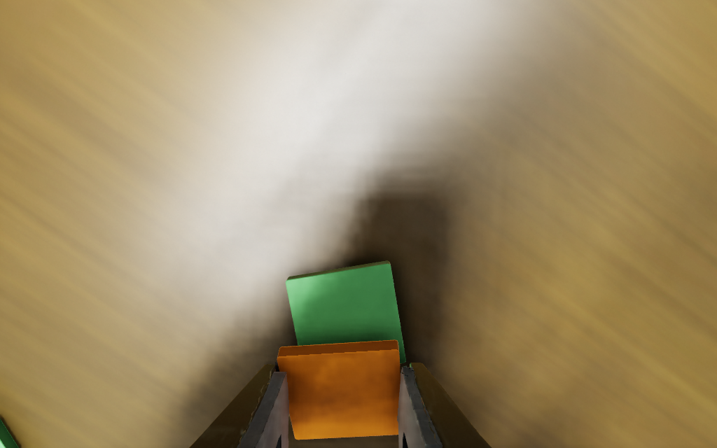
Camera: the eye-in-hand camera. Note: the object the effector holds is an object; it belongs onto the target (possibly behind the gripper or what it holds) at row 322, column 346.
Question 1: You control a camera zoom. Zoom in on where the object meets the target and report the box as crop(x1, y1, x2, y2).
crop(190, 148, 490, 448)
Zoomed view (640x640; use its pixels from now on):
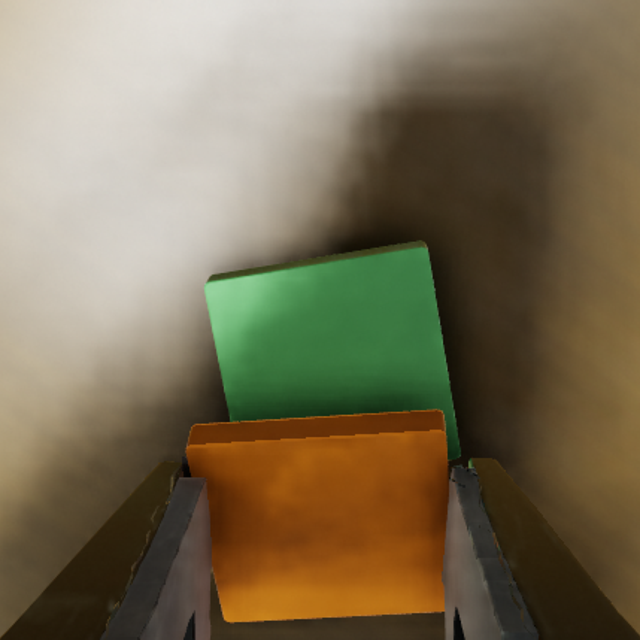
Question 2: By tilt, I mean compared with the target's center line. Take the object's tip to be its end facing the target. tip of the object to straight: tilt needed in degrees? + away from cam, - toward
+18°
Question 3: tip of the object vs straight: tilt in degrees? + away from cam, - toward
-18°
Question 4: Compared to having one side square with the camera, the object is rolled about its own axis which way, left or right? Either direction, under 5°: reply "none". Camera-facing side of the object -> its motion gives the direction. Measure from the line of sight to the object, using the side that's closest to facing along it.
Left
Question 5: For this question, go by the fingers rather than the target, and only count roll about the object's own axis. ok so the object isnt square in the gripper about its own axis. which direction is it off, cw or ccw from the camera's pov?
ccw
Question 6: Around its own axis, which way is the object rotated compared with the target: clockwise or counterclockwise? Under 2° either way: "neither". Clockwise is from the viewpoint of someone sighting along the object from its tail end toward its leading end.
Clockwise
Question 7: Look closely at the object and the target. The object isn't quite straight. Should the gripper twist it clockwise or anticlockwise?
anticlockwise
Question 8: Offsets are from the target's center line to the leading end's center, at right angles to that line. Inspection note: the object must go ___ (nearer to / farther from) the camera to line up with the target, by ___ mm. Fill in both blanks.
Nearer to, 11.1 mm
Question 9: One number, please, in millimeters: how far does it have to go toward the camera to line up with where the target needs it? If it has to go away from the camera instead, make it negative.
+11.1 mm
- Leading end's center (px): (329, 508)
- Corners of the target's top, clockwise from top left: (201, 282), (428, 245), (462, 459), (243, 494)
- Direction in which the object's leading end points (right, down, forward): [0.01, -0.45, 0.89]
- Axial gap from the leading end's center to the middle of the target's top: 9.0 mm
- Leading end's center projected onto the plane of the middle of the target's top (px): (332, 467)
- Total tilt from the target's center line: 18°
